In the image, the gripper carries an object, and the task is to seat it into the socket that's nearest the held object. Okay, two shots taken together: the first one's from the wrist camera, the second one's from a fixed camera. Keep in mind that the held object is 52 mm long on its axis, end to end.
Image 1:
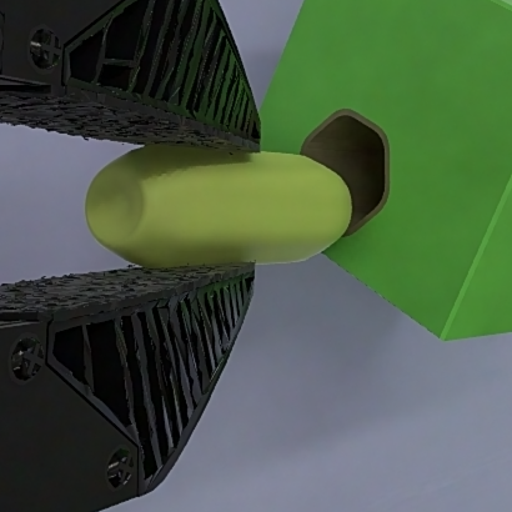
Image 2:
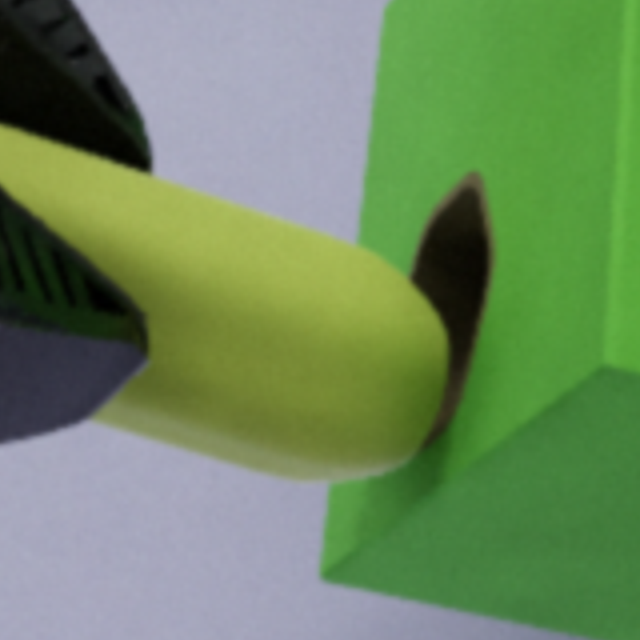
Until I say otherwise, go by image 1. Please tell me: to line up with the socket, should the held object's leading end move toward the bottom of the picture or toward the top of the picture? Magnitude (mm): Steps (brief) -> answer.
Leading end at (324,208), socket at (343,172)
Gap along the axis ≈ 1.7 mm
Pushed straight in, it lands at (330,208)
Its miss has a component of 36.8 px toward the bottom of the picture
Scale that way ≈ 4.95 px/mm
Offset = 36.8 / 4.95 = 7.4 mm
Final answer: up, 7.4 mm
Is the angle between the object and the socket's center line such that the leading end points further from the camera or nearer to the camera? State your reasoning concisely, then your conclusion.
Leading end at (324,208)
50 mm back along its center line: (126,205)
If it were straight, that would be at (100,201)
The difference has a component of 24.6 px nearer to the camera
At about 4.14 px/mm, that's 24.6 / 4.14 = 5.9 mm
Its rear end leans asin(5.9 / 50) = 7° that way, so its leading end points further from the camera
Final answer: further
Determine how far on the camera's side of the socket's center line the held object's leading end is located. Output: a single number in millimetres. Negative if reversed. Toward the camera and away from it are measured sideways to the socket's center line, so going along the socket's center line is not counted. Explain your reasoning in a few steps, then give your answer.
Image 1: leading end at (324,208), socket at (343,172)
Image 2: leading end at (415,393), socket at (439,315)
Let g be the gap along the axis, d the offset away from image 1's camera, and s the offset downward in image 1
s ≈ 7.4 mm
In image 1 it looks 2.9 mm out along the axis: 0.68 g + 0.73 d - 0.02 s = 2.9
In image 2 it looks 0.5 mm out along the axis: 0.96 g + 0.2 d - 0.22 s = 0.5
Solving: g = 1.7 mm, d = 2.6 mm
Final answer: -2.6
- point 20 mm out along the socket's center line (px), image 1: (267,166)
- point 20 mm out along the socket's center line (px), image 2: (221,263)
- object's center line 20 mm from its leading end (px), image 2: (202,324)
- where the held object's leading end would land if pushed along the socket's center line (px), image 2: (433,397)
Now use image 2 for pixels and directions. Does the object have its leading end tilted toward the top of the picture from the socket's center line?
no
